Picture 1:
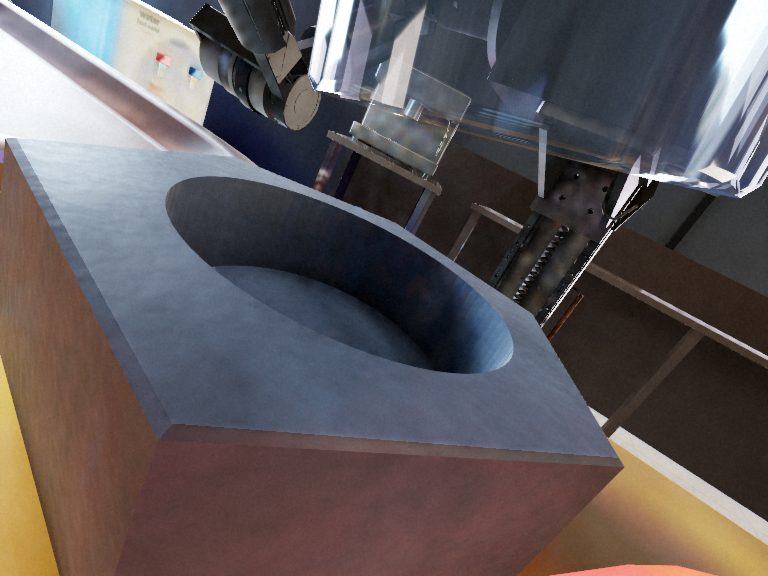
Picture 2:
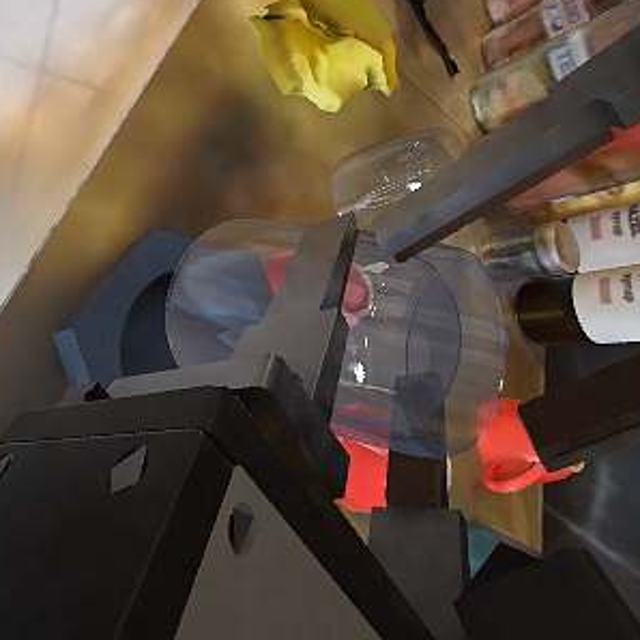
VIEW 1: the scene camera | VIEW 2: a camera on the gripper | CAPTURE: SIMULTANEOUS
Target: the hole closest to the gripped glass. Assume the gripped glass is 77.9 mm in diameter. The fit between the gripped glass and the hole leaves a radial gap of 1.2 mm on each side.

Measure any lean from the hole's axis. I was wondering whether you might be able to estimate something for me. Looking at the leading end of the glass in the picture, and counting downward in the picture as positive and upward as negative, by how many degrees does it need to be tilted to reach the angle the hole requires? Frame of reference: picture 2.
+12.9°
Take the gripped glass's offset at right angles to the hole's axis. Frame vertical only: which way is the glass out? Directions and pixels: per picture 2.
Toward the top
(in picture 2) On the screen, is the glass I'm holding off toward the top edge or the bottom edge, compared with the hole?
top
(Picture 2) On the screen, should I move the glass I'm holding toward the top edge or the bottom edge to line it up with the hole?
bottom
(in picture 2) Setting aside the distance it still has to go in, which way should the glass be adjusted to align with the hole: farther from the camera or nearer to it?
Nearer
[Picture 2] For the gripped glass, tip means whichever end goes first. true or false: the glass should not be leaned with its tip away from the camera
false
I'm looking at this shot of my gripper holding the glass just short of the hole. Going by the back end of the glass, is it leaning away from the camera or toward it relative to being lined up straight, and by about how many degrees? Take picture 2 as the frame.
Away from the camera, 2.4°
